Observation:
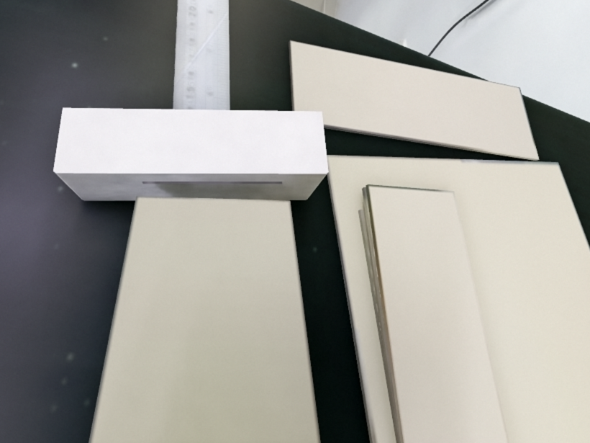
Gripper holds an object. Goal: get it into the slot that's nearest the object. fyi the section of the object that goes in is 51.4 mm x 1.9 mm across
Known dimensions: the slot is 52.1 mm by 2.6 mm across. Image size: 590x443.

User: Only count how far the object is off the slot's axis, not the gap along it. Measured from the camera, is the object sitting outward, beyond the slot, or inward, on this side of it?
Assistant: Inward

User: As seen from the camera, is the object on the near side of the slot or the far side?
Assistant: near

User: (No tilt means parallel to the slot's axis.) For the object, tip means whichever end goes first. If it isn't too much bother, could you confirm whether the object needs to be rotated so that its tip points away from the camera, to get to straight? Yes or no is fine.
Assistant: No

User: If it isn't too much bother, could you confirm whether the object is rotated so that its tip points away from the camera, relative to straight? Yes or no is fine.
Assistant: Yes

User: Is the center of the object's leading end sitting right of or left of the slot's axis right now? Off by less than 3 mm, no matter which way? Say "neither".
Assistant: neither

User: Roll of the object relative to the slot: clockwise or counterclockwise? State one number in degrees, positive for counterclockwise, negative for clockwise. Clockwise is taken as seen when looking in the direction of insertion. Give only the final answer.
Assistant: -1

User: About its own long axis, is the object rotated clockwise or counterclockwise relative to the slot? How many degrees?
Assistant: clockwise, 1°

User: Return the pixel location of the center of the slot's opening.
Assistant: (213, 182)

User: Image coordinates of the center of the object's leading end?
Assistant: (214, 199)

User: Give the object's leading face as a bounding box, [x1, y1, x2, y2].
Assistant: [136, 195, 290, 204]

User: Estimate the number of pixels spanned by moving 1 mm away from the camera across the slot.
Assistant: 0.9

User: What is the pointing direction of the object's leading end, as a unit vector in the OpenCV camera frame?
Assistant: [-0.02, -0.74, 0.67]

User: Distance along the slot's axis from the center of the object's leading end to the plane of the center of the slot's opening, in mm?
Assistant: 10.1 mm

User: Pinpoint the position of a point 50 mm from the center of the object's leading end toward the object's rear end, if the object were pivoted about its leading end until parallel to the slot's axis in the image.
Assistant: (214, 364)

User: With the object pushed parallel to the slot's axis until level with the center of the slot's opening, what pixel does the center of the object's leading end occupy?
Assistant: (214, 171)
